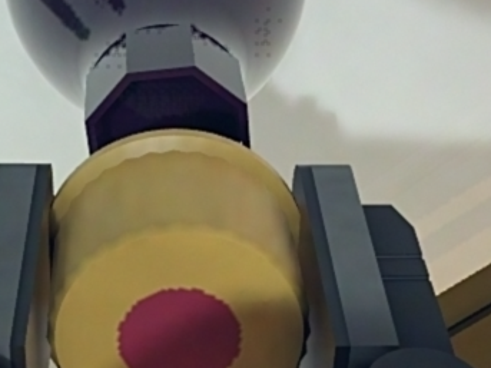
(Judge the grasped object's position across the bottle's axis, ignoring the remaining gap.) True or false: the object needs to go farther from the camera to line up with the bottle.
True
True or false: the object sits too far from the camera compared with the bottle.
False
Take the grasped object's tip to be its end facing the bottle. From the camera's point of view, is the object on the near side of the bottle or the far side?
The near side.
